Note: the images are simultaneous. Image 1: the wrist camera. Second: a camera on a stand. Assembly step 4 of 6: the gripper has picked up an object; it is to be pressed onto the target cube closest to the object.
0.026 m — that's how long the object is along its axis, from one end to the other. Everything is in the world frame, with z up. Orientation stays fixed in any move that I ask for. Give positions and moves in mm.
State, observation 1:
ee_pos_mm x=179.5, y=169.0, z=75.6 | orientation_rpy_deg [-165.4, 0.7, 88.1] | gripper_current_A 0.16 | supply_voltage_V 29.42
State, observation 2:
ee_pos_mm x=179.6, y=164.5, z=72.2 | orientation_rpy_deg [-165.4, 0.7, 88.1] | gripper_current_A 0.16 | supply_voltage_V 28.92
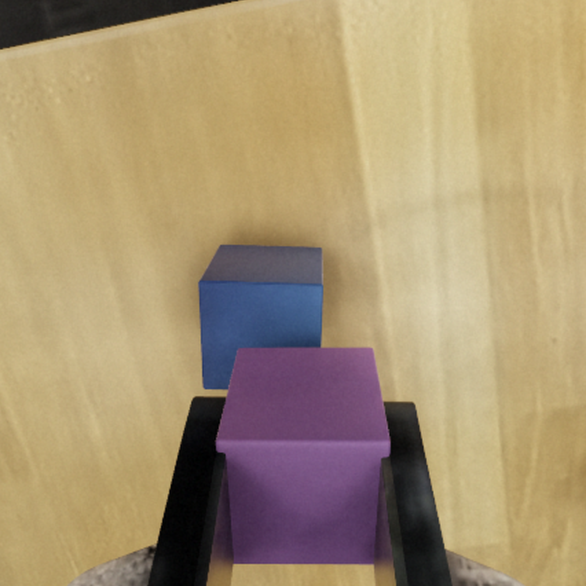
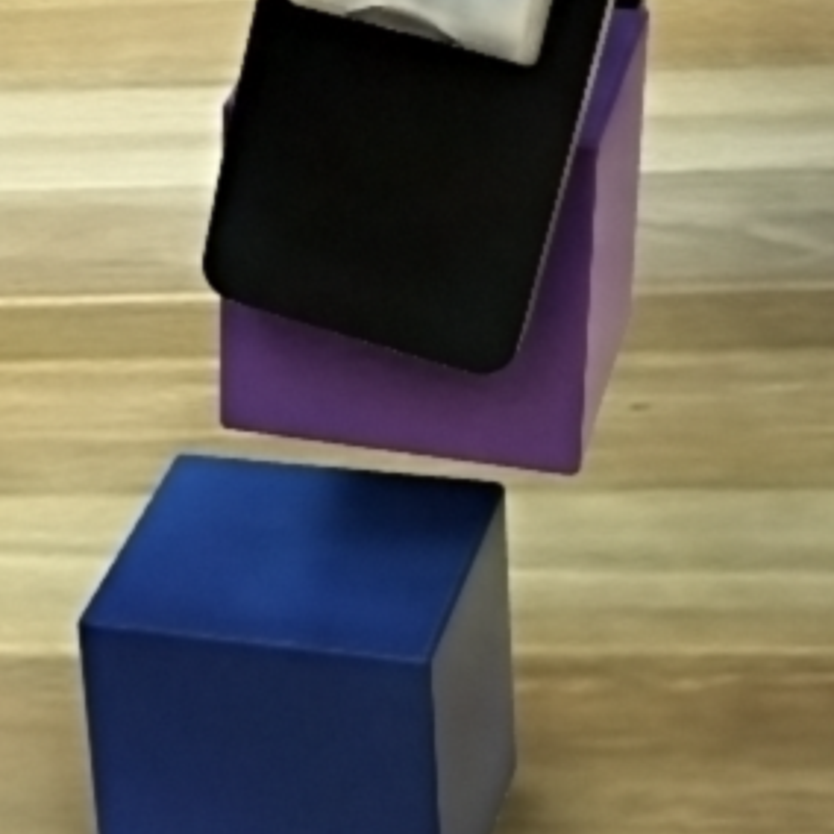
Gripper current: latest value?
0.16 A
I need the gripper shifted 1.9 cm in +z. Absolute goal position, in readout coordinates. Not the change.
x=179.6, y=164.5, z=91.2
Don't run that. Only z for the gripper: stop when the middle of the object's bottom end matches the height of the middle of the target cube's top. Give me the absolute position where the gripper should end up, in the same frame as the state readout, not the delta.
x=179.6, y=164.5, z=62.3
